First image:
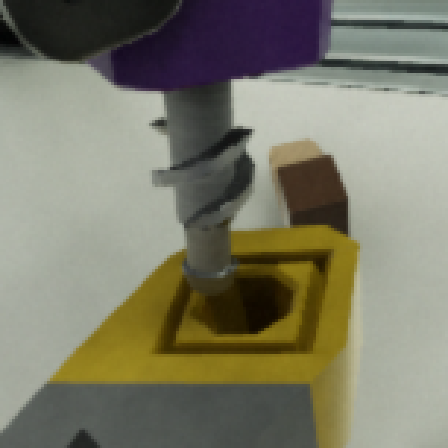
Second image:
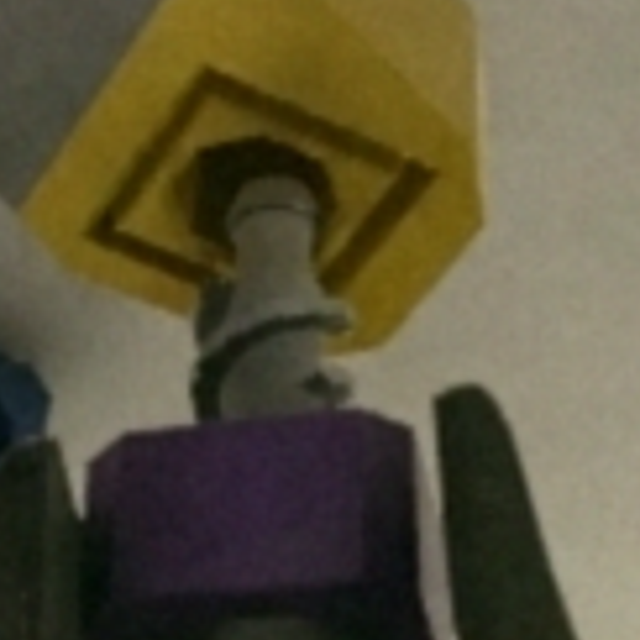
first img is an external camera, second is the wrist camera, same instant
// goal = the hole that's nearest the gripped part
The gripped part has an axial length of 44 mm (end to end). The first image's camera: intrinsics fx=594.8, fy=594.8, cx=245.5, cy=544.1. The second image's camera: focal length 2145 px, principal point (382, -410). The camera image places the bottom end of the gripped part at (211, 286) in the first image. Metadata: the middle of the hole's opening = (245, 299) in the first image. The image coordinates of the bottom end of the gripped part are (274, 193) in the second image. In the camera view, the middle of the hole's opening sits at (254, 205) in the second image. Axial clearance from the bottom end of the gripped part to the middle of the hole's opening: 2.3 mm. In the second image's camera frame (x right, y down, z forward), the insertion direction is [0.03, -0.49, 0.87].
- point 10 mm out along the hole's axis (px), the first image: (229, 223)
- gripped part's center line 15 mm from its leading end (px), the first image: (202, 150)
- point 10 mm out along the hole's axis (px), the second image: (242, 308)
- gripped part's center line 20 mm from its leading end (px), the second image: (271, 451)
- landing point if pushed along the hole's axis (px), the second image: (276, 170)
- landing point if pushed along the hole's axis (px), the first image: (215, 302)

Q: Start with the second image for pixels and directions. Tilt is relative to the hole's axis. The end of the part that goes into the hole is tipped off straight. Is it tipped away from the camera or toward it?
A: toward

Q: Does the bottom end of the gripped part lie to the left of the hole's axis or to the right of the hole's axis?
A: right

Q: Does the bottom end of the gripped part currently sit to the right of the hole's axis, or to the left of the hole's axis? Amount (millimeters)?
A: 1 mm right

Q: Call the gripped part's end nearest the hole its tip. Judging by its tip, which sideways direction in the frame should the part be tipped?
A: Right

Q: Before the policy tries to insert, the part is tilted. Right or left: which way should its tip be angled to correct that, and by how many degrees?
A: Right, 4 degrees

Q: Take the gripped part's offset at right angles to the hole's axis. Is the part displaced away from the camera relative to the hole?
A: No

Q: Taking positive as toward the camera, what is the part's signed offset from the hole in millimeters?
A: +4 mm

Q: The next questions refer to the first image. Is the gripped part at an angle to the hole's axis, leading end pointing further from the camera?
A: no
